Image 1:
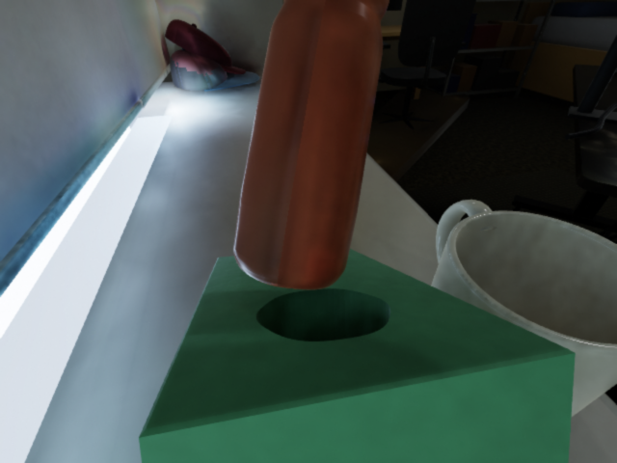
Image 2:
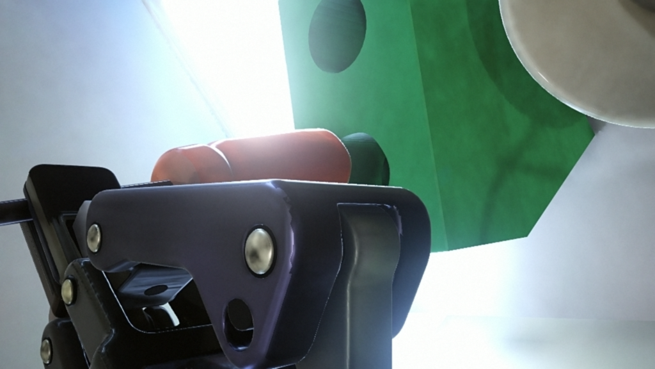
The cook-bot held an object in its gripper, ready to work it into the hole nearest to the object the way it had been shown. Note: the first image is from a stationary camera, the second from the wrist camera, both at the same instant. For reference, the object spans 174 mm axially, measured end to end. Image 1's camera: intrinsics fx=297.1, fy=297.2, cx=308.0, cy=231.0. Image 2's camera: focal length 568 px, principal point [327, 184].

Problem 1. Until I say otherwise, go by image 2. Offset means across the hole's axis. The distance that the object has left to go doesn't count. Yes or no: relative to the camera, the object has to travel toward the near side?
Yes
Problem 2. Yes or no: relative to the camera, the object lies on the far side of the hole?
Yes
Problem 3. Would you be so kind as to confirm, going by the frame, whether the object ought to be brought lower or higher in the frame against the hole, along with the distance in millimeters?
Lower, 5 mm
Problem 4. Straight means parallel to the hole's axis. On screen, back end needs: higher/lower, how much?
Higher, 5°
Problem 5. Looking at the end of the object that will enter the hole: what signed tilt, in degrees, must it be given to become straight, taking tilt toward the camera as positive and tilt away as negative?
12°
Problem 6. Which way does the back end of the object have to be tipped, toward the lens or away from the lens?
Away from the lens
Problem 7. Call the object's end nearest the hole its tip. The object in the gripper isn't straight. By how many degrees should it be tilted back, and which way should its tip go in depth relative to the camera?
12°, tip toward the camera
